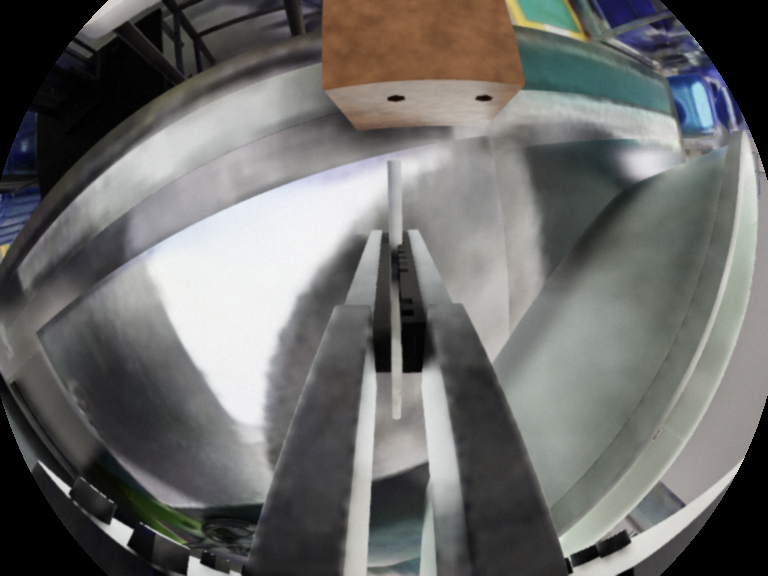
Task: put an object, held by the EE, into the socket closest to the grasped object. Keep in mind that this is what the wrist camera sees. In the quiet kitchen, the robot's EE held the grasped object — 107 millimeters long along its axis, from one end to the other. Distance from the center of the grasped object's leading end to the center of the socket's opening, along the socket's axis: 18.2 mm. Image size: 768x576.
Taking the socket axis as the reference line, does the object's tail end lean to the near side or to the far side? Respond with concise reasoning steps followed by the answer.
If it were straight, the object would be seen about 80° from end-on
It's seen about 90° from end-on
Its tail end leans 90 - 80 = 10° to the far side, so its leading end points to the near side
=> Far side
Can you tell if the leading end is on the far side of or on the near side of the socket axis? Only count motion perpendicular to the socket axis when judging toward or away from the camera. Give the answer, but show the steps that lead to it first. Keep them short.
Leading end at [394, 160], socket at [395, 98]
Gap along the axis ≈ 18.2 mm
Pushed straight in, it lands at [390, 101]
Its miss has a component of 2.4 px to the far side
Scale that way ≈ 1.26 px/mm
Offset = 2.4 / 1.26 = 1.9 mm
=> Far side
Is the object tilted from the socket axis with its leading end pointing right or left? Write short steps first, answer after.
Leading end at [394, 160]
50 mm back along its center line: [396, 314]
If it were straight, that would be at [402, 327]
The difference has a component of 5.7 px left
At about 3.06 px/mm, that's 5.7 / 3.06 = 1.9 mm
Its tail end leans asin(1.9 / 50) = 2° that way, so its leading end points right
=> Right
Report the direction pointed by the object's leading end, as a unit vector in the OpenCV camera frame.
[-0.03, -0.89, -0.45]
